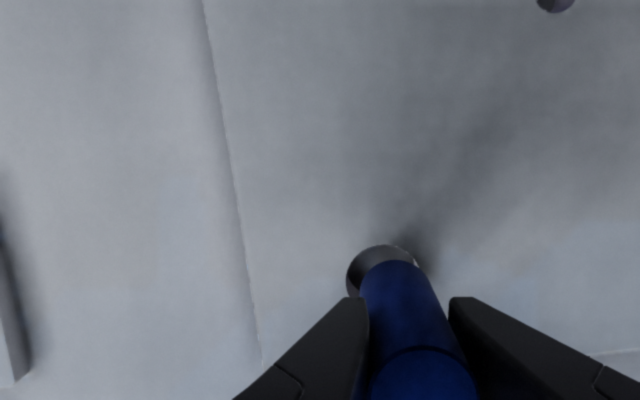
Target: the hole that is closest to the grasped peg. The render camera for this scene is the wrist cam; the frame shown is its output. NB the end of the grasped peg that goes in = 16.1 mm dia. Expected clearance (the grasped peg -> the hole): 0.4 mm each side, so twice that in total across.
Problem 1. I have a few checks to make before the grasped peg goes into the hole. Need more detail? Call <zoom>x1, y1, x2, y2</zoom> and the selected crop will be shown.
<zoom>230, 120, 510, 400</zoom>
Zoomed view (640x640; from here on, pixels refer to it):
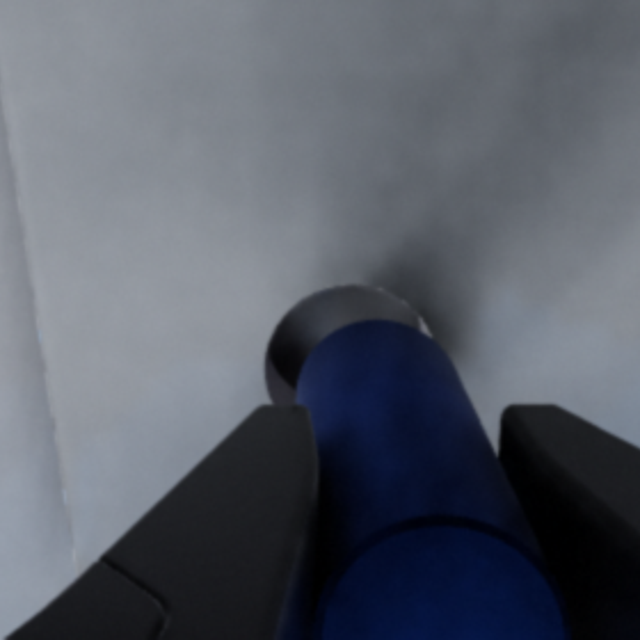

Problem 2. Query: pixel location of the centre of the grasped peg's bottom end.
(378,396)

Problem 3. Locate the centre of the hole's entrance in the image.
(350,367)

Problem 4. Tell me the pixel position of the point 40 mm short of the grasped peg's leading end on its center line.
(427,573)

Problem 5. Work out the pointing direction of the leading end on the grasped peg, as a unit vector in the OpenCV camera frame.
[0.04, -0.15, 0.99]

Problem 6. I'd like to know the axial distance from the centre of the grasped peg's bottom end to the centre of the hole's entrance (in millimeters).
5.7 mm

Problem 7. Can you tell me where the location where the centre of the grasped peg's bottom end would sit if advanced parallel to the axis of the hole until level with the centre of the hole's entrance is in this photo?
(373,378)

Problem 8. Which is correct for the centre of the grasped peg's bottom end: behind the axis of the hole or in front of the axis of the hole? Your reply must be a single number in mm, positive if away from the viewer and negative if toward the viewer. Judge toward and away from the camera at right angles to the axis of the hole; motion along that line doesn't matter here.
+1.6

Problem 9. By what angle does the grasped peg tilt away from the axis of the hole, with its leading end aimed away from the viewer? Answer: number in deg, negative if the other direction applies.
+1
